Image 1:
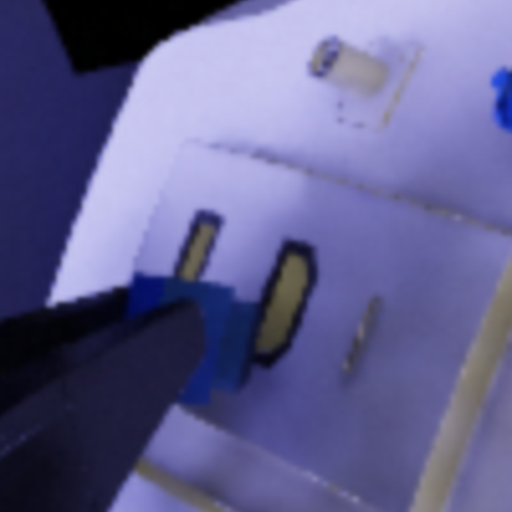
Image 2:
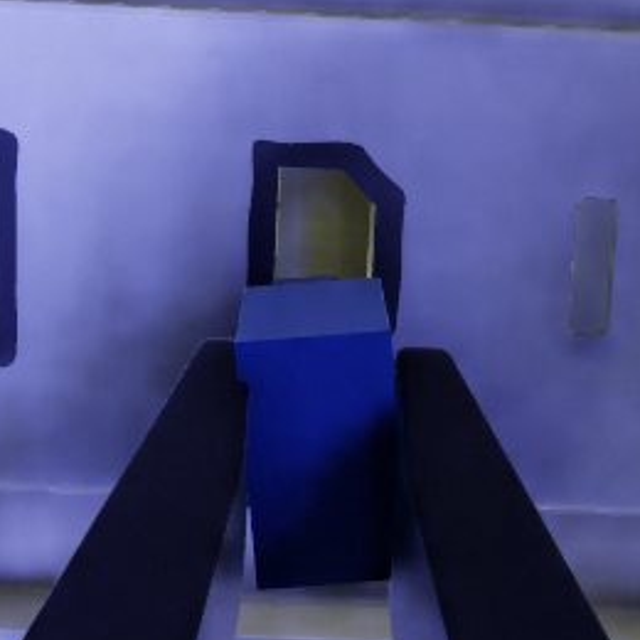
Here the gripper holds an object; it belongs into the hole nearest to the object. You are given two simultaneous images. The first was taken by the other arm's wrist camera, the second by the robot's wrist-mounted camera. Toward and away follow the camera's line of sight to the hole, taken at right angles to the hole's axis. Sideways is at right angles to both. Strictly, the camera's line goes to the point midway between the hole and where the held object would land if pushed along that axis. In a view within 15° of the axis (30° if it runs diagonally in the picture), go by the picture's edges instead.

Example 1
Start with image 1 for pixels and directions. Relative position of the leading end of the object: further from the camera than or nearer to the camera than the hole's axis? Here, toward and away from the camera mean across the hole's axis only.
further
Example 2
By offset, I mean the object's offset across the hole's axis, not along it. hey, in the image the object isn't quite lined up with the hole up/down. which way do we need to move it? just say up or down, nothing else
up
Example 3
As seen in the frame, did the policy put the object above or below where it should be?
Below
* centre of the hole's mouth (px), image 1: (281, 305)
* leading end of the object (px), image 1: (244, 346)
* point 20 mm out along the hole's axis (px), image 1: (204, 286)
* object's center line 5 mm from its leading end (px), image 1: (224, 344)
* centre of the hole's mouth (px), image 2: (324, 259)
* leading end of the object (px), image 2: (319, 357)
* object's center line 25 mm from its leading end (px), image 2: (322, 455)
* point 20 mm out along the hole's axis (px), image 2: (325, 301)
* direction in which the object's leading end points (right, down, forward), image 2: [-0.03, -0.21, 0.98]
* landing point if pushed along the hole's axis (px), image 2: (319, 343)
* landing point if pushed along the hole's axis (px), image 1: (264, 350)
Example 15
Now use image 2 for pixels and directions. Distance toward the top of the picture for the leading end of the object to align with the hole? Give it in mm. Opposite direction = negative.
8.7
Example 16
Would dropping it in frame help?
No
